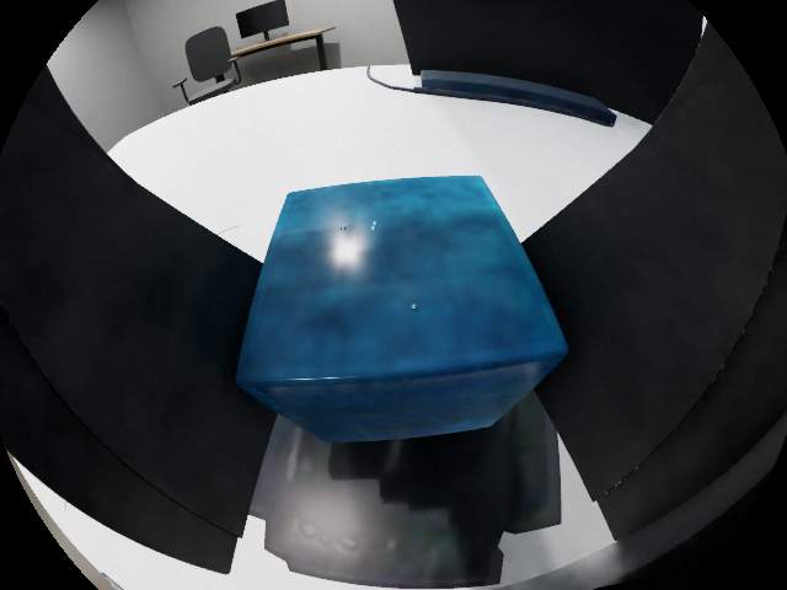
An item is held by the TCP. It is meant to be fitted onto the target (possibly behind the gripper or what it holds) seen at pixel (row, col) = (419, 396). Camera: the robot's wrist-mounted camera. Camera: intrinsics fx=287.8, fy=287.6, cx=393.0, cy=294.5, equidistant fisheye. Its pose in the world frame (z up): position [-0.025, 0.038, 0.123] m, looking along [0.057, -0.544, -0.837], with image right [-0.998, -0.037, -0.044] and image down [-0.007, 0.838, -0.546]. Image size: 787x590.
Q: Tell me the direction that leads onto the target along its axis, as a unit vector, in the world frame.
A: [0.00, 0.00, -1.00]
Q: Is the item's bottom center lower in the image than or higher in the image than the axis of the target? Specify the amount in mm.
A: Higher, 18.6 mm
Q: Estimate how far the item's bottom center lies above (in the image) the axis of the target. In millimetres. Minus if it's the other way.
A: 18.6
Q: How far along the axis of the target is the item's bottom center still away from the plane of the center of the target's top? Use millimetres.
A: Unclear when looking along the axis: roughly 18 to 32 mm. A side view would help.
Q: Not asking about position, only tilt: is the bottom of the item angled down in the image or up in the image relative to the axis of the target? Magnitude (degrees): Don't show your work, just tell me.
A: Down, 5°
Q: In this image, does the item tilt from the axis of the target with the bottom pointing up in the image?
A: No
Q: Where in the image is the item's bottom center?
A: (400,362)
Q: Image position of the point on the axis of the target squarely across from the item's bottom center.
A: (394,411)
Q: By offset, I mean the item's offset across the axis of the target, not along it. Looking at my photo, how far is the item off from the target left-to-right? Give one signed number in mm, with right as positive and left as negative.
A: +2.3 mm
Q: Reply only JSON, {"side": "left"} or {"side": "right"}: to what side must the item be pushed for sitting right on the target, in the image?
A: {"side": "left"}
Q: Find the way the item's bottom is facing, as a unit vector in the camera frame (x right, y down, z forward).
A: [0.05, 0.61, 0.79]
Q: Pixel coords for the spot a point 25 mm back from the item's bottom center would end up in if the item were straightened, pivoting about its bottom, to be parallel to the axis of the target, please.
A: (398,334)
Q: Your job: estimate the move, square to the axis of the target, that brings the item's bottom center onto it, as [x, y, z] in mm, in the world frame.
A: [1.6, 18.7, 0.0]
